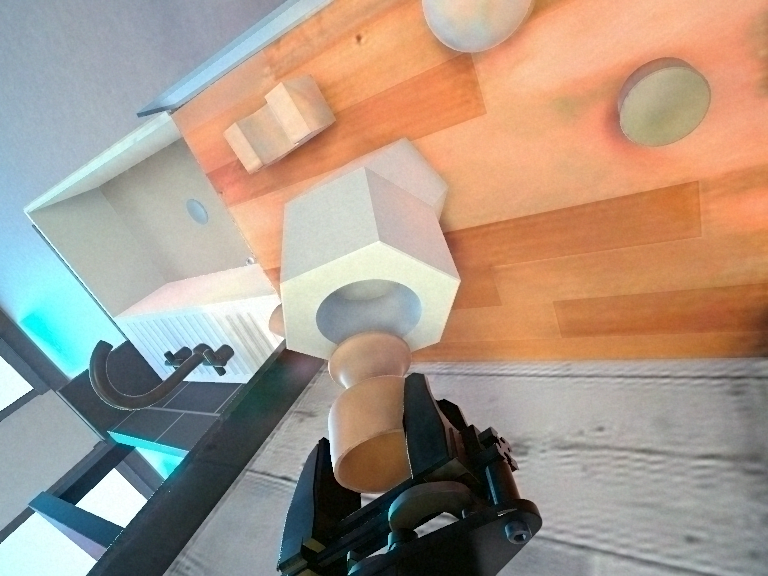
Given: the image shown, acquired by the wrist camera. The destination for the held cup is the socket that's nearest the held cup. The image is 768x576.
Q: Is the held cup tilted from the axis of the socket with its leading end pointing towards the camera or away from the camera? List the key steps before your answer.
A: If it were straight, the held cup would be seen about 57° from end-on
It's seen about 47° from end-on
Its back end leans 57 - 47 = 10° towards the camera, so its leading end points away from the camera
Final answer: away

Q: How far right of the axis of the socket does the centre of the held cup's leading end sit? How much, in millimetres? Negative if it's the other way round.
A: -2.7

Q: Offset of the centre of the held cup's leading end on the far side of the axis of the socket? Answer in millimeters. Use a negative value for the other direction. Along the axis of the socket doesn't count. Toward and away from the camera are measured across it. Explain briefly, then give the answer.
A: Leading end at (370, 361), socket at (369, 317)
Gap along the axis ≈ 3.9 mm
Pushed straight in, it lands at (369, 355)
Its miss has a component of 37.6 px away from the camera
Scale that way ≈ 1.23 px/mm
Offset = 37.6 / 1.23 = 30.6 mm
Final answer: 30.6

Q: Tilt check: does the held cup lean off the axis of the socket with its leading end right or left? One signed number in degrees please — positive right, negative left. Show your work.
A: Leading end at (370, 361)
50 mm back along its center line: (389, 451)
If it were straight, that would be at (383, 461)
The difference has a component of 6.7 px right
At about 2.41 px/mm, that's 6.7 / 2.41 = 2.8 mm
Its back end leans asin(2.8 / 50) = 3° that way, so its leading end points left
Final answer: -3
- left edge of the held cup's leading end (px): (328, 369)
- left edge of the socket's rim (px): (316, 324)
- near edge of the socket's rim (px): (364, 280)
